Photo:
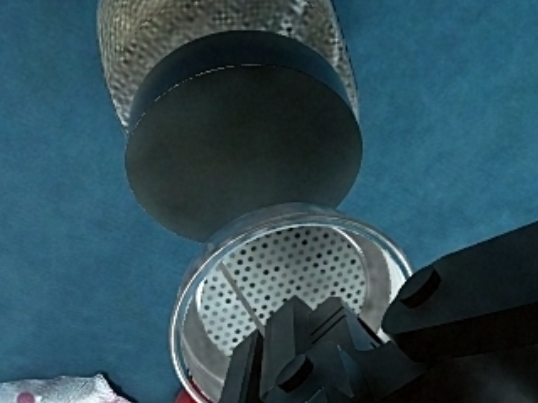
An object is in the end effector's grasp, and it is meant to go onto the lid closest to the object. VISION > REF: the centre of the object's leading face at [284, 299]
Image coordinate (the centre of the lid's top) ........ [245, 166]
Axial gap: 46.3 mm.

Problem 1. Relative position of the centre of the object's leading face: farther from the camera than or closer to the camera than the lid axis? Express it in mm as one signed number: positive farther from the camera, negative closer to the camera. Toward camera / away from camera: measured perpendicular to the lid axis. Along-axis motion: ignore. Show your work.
Leading end at [284, 299], lid at [245, 166]
Gap along the axis ≈ 46.3 mm
Pushed straight on, it lands at [261, 159]
Its miss has a component of 4.7 px closer to the camera
Scale that way ≈ 2.88 px/mm
Offset = 4.7 / 2.88 = 1.6 mm
Answer: -1.6
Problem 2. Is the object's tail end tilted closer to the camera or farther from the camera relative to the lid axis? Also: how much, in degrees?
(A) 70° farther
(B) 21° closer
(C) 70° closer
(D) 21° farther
B
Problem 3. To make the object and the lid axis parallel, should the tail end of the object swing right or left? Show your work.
Leading end at [284, 299]
10 mm back along its center line: [296, 324]
If it were straight, that would be at [291, 337]
The difference has a component of 6.7 px right
At about 4.97 px/mm, that's 6.7 / 4.97 = 1.3 mm
Its tail end leans asin(1.3 / 10) = 7° that way, so its leading end points left
Answer: left
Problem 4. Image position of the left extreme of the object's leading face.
[183, 321]
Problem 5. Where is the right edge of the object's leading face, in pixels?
[381, 276]
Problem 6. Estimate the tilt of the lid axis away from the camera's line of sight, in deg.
41°
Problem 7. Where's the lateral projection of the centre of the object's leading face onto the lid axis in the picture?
[264, 307]
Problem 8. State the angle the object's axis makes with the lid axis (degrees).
22°
